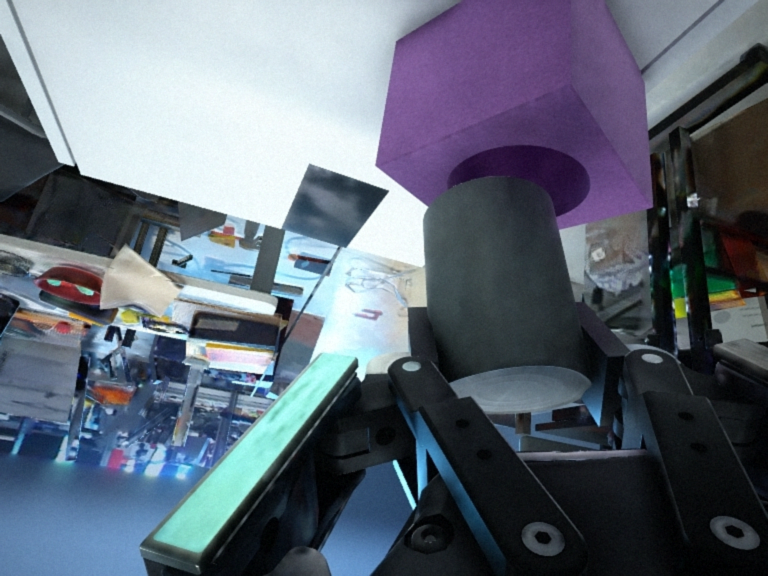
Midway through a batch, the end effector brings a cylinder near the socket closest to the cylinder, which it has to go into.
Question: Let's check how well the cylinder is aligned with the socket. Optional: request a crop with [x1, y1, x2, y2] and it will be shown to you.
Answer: [210, 30, 670, 490]
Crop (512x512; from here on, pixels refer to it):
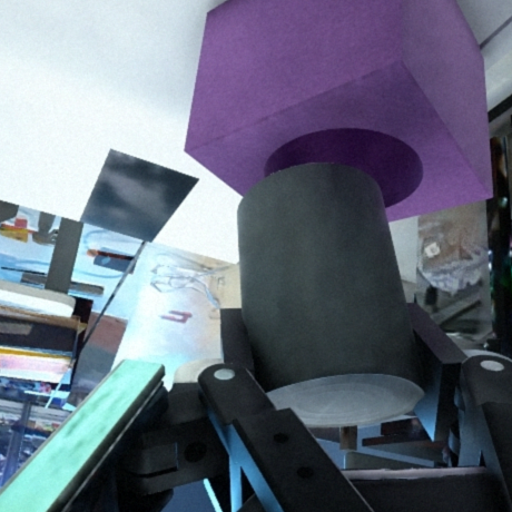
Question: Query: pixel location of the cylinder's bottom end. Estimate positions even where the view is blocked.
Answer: (307, 208)
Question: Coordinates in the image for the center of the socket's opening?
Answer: (341, 176)
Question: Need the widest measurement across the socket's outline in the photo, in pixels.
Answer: 159 px
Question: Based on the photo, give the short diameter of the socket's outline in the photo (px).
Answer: 87 px
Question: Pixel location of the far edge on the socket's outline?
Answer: (337, 215)
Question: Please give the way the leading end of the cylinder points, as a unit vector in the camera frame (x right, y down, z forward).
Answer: [-0.02, -0.87, 0.50]
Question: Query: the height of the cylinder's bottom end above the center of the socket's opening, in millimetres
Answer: 11.5 mm
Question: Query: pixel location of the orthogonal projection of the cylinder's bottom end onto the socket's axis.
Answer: (339, 209)
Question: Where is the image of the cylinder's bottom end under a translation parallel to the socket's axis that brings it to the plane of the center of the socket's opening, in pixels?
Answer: (310, 177)
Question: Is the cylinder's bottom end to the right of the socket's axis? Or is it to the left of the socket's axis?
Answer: left
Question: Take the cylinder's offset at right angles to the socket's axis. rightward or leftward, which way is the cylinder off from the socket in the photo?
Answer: leftward
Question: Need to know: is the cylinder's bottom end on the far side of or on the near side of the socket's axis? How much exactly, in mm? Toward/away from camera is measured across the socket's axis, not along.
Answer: far side, 0.4 mm
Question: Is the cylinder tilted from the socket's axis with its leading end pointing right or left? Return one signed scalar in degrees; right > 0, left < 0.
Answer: -10
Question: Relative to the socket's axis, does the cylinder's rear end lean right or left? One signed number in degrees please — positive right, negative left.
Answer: 10
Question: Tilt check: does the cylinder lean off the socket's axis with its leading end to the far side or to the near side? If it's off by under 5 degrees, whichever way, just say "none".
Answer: far side
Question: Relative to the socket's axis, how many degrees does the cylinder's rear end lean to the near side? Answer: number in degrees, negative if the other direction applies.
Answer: 6
